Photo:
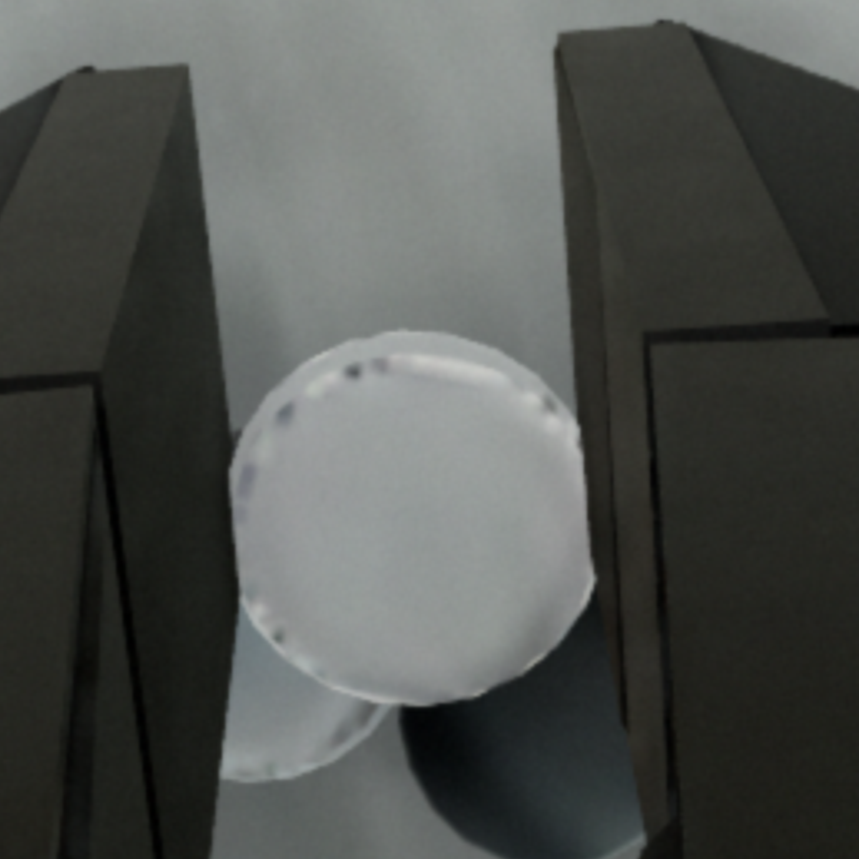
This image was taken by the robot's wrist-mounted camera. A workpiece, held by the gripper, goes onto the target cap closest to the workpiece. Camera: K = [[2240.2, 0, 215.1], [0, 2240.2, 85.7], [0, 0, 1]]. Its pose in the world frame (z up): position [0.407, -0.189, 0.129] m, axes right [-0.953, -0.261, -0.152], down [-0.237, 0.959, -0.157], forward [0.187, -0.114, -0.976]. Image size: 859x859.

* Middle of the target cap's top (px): (245, 604)
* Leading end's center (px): (411, 512)
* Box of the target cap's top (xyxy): [75, 428, 420, 783]
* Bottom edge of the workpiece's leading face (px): (411, 689)
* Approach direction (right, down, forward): [0.15, 0.16, 0.98]
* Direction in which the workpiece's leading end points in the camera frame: [0.04, -0.17, 0.99]
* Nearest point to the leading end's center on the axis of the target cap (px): (220, 616)
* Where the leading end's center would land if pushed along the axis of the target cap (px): (422, 507)
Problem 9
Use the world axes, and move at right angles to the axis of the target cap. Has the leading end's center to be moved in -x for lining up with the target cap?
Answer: No
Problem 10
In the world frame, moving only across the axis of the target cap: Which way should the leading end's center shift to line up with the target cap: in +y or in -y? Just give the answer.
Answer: +y
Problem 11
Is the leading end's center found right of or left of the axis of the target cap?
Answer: Right
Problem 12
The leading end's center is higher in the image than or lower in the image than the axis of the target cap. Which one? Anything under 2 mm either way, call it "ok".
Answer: Higher
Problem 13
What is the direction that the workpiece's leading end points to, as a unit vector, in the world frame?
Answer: [0.19, -0.28, -0.94]
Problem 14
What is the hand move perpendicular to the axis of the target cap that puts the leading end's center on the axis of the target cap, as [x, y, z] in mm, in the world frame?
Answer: [8.1, 7.7, 0.0]
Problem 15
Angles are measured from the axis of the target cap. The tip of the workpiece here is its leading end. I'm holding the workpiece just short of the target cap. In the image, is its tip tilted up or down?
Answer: Up
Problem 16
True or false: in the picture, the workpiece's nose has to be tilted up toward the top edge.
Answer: False
